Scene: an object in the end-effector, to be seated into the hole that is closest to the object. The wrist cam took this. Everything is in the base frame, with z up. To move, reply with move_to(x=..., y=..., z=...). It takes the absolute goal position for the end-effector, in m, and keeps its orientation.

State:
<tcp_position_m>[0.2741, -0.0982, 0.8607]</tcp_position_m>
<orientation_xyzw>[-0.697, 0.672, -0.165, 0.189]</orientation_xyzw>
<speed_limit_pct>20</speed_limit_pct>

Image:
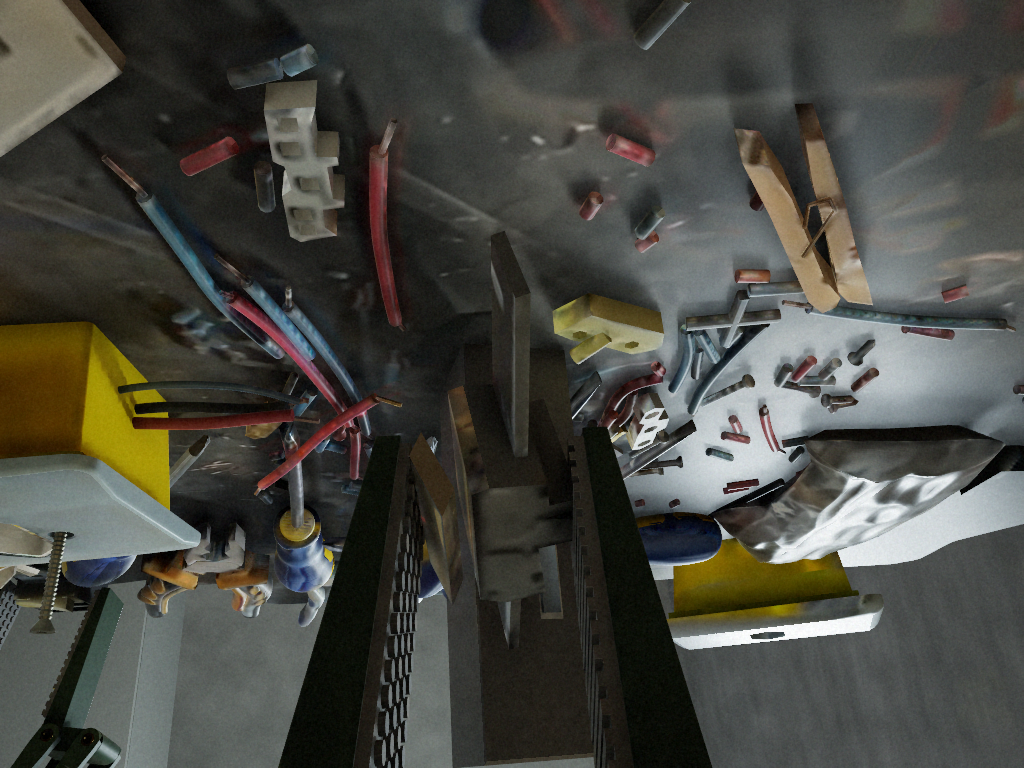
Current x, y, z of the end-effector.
[0.2741, -0.0982, 0.8607]
